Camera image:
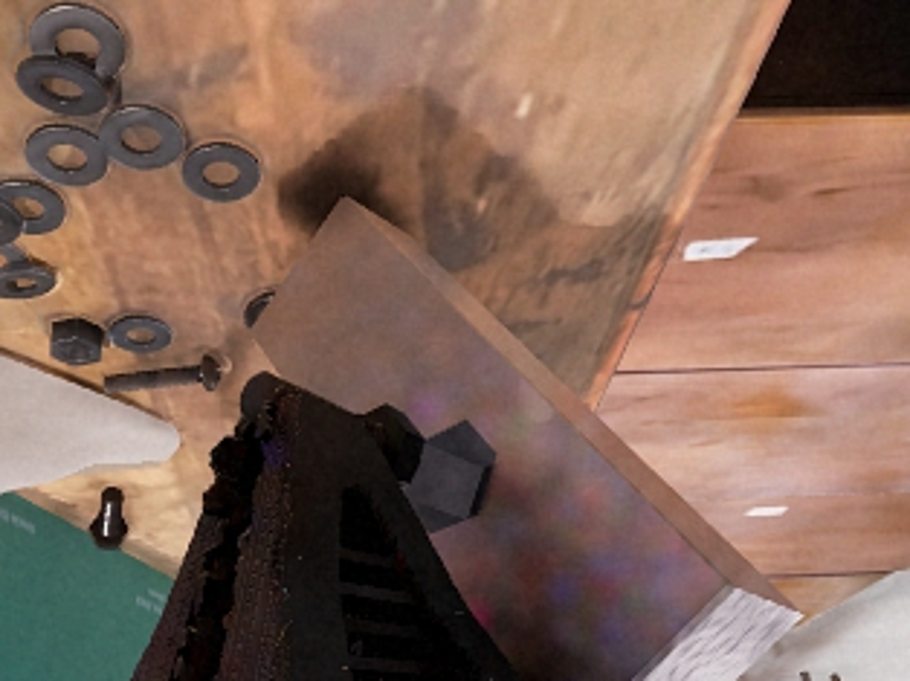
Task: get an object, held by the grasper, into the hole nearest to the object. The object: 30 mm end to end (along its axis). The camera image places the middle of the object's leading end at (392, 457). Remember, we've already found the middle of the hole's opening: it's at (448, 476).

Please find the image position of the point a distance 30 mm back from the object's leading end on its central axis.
(254, 395)
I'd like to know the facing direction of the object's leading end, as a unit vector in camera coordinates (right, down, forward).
[0.71, 0.31, 0.63]
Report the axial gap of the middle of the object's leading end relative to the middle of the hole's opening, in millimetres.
11.7 mm
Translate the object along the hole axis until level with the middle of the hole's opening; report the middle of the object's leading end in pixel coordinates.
(439, 475)
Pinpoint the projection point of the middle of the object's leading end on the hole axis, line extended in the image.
(402, 458)
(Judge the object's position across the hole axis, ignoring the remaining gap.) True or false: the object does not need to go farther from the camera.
True
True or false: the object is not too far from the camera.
False
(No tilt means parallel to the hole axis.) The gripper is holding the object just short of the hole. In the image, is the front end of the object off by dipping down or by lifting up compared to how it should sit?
down
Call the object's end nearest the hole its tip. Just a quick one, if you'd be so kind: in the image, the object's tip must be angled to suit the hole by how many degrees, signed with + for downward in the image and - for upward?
-2.0°
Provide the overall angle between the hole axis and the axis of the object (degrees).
2.0°
